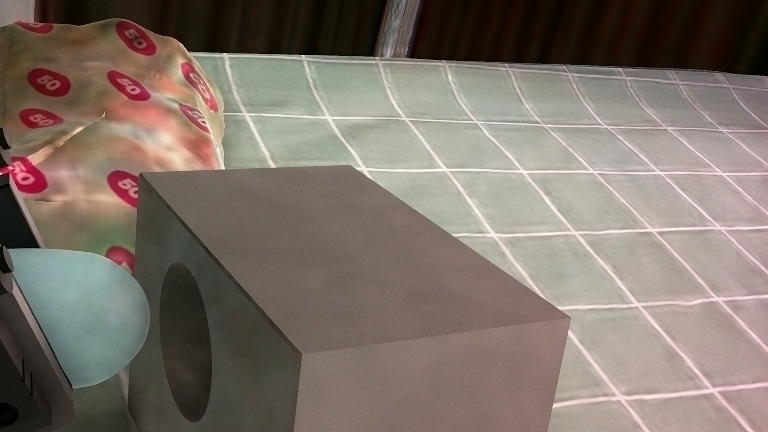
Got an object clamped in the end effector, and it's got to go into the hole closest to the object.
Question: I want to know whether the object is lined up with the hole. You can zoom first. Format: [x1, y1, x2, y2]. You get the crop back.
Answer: [0, 92, 340, 432]
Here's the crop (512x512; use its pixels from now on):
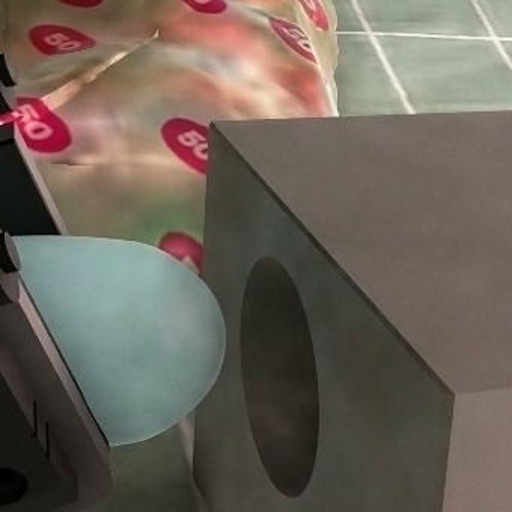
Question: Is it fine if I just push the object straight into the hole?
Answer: Not yet. Tilt the object's back end 5 degrees toward the bottom of the picture and 7 degrees toward the viewer, pivoting on its leading end. Move the object 6.5 mm toward the bottom of the picture and 3.6 mm toward the viewer. Then push it straight in.
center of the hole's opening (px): (276, 376)
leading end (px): (224, 338)
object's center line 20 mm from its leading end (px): (85, 341)
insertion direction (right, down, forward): [0.87, -0.06, 0.49]
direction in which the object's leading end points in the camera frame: [0.93, 0.02, 0.38]
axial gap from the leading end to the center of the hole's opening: 6.3 mm
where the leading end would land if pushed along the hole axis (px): (265, 334)
